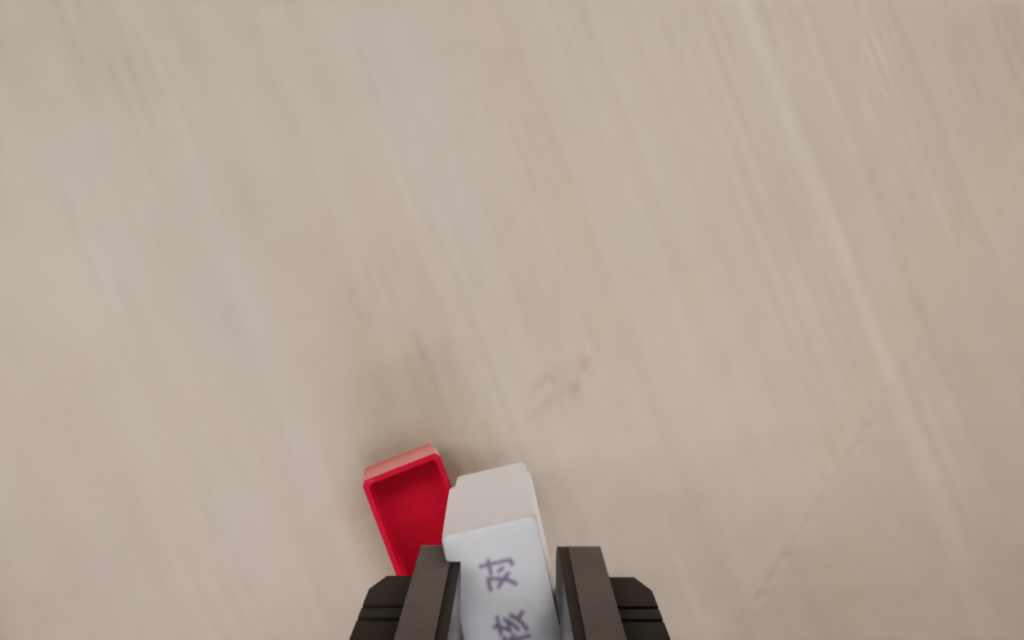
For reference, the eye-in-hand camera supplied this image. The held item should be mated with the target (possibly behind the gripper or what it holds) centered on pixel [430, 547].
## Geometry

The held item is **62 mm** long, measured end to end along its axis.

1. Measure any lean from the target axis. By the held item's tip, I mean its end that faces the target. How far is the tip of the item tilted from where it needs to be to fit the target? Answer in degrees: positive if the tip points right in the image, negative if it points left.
+7°
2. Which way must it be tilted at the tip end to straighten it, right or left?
left
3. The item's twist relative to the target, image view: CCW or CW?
CW
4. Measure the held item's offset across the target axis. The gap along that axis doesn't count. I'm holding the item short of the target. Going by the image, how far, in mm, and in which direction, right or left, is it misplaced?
16.3 mm, right
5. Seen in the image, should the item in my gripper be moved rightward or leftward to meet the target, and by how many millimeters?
Leftward, 16.3 mm
